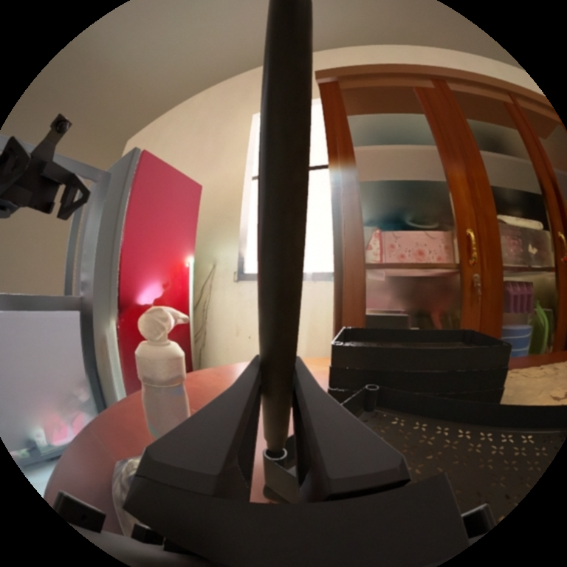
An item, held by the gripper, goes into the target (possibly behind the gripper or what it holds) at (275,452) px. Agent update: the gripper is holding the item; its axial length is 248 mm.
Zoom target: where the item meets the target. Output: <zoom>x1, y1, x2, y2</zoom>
<zoom>240, 380, 340, 480</zoom>
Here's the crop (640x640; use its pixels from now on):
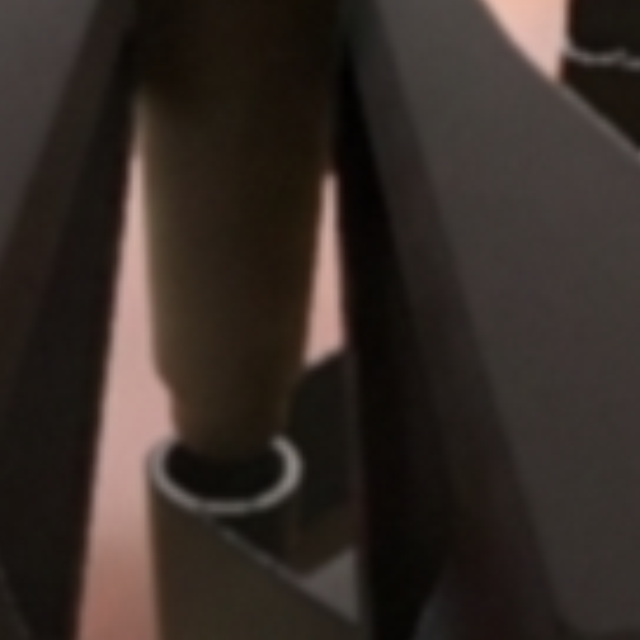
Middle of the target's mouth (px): (224, 465)
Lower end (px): (228, 413)
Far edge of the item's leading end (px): (229, 365)
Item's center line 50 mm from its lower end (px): (233, 193)
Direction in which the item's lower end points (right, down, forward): [-0.03, 0.91, 0.40]
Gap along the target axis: 6.3 mm
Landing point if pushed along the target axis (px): (227, 451)
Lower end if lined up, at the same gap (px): (225, 427)
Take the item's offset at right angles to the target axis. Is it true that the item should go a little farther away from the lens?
No
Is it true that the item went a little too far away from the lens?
Yes
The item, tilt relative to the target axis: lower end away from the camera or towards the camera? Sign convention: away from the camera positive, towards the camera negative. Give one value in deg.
+26
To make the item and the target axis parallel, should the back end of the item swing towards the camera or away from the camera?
Away
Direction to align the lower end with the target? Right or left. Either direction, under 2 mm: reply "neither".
neither
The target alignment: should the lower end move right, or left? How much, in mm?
Left, 0.2 mm
